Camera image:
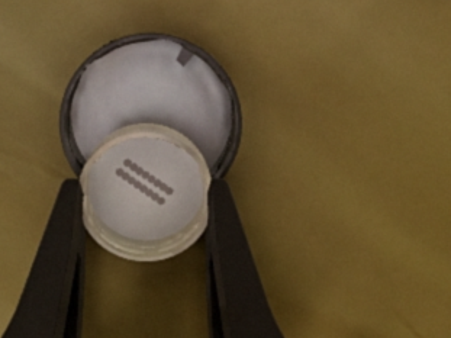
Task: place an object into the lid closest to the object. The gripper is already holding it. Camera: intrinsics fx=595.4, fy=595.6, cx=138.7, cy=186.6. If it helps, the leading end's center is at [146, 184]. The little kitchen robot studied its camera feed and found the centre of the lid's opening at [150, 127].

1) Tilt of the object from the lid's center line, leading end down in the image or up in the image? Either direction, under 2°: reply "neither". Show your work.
Leading end at [146, 184]
10 mm back along its center line: [145, 197]
If it were straight, that would be at [145, 197]
The difference has a component of 0.0 px up in the image
At about 4.26 px/mm, that's 0.0 / 4.26 = 0.0 mm
Its tail end leans asin(0.0 / 10) = 0° that way
Answer: neither
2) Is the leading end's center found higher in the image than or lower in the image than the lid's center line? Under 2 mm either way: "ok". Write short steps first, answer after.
Leading end at [146, 184], lid at [150, 127]
Gap along the axis ≈ 2.2 mm
Pushed straight in, it lands at [146, 181]
Its miss has a component of 54.2 px down in the image
Scale that way ≈ 4.06 px/mm
Offset = 54.2 / 4.06 = 13.3 mm
Answer: lower
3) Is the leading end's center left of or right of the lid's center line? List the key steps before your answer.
Leading end at [146, 184], lid at [150, 127]
Gap along the axis ≈ 2.2 mm
Pushed straight in, it lands at [146, 181]
Its miss has a component of 3.5 px left
Scale that way ≈ 4.19 px/mm
Offset = 3.5 / 4.19 = 0.8 mm
Answer: left
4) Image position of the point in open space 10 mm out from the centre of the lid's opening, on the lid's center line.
[149, 136]
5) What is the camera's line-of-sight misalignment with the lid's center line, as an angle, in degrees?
12°
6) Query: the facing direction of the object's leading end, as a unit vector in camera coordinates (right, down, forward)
[0.03, -0.30, 0.95]
